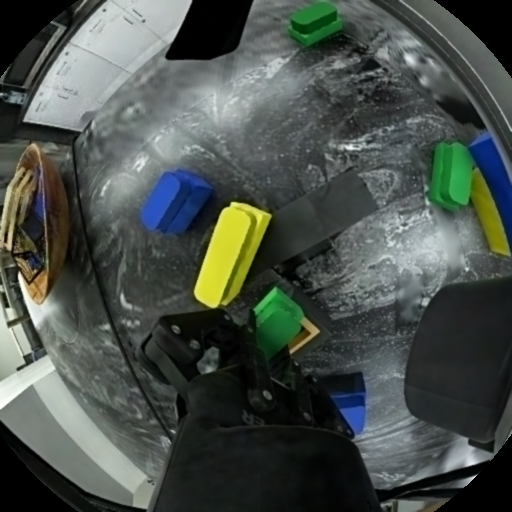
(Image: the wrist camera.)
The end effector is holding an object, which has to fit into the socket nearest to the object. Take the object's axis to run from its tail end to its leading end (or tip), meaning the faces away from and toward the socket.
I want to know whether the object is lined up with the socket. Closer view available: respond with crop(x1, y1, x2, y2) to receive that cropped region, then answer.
crop(170, 220, 360, 410)
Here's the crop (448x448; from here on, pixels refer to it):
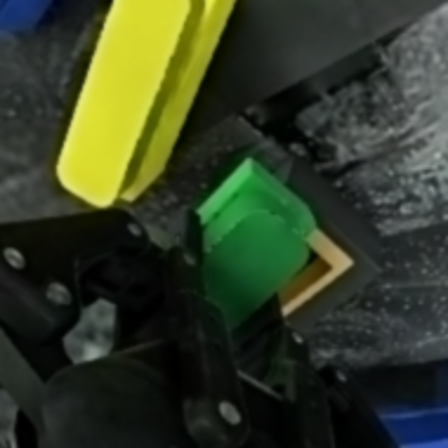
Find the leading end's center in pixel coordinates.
[223, 239]
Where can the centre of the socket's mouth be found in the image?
[251, 287]
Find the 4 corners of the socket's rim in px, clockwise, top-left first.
[176, 301], [276, 216], [333, 268], [228, 346]
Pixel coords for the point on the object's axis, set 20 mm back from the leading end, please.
[224, 264]
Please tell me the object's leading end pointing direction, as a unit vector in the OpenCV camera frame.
[0.01, -0.16, 0.99]
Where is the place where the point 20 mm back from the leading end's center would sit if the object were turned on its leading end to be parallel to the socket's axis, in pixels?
[209, 265]
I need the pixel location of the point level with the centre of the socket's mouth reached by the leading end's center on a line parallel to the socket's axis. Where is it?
[228, 229]
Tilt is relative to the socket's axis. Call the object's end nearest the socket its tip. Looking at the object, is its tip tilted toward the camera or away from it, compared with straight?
away
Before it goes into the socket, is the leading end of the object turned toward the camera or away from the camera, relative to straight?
away
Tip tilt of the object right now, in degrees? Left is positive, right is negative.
+14°
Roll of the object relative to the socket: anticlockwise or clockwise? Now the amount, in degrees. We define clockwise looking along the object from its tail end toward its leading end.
0°
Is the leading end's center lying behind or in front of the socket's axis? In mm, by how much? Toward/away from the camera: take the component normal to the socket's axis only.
22 mm in front
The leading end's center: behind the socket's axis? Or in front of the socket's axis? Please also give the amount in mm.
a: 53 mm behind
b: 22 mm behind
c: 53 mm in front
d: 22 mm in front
d
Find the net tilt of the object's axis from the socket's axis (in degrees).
15
